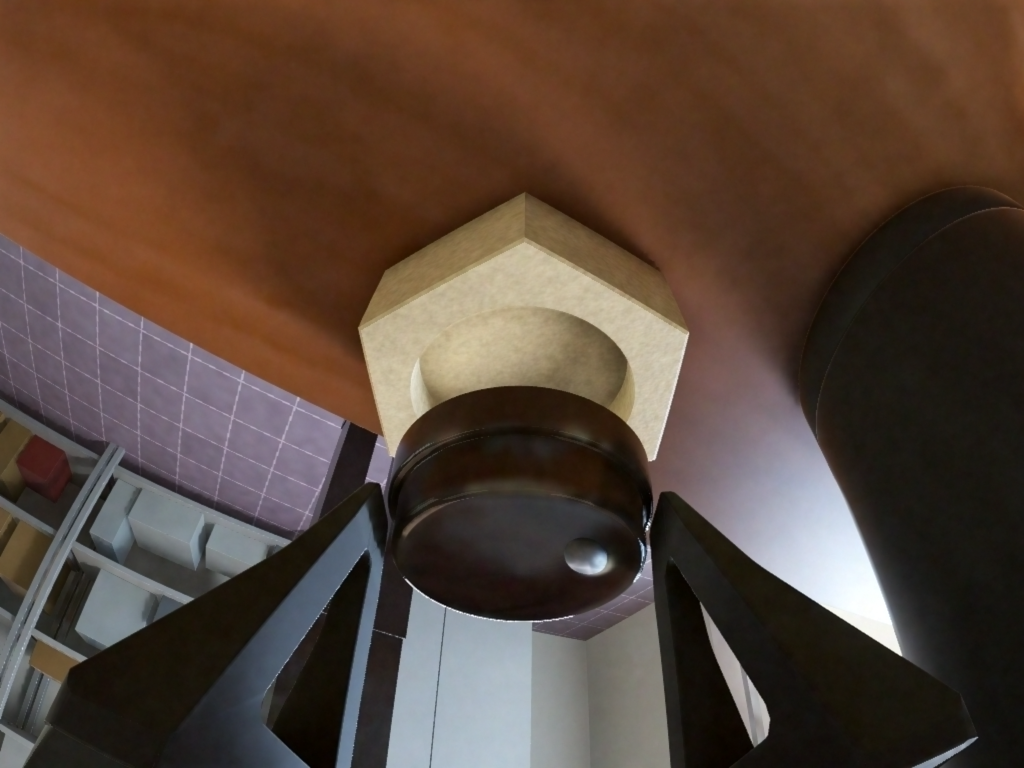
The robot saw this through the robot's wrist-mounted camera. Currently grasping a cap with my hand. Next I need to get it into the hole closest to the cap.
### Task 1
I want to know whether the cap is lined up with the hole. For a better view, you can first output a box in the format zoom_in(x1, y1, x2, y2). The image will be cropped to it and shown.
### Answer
zoom_in(280, 210, 720, 650)
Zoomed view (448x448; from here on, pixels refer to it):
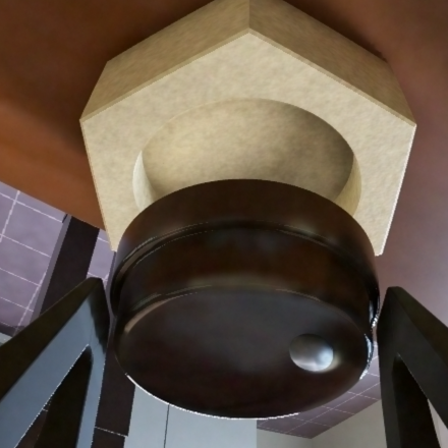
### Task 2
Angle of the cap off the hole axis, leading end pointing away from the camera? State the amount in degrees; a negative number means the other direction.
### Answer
3
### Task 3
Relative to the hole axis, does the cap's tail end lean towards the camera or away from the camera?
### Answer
towards
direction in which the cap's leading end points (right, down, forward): [0.04, -0.61, 0.79]
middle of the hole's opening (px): [247, 195]
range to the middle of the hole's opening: 14.4 cm
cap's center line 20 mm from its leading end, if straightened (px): [243, 354]
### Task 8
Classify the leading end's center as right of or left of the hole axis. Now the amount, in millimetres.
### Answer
0.0 mm
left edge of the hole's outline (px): [133, 193]
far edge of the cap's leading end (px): [243, 352]
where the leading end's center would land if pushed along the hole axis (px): [246, 196]
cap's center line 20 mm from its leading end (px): [243, 352]
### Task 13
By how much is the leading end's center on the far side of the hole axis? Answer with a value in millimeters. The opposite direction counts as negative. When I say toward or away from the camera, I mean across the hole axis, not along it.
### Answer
0.2
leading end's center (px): [245, 281]
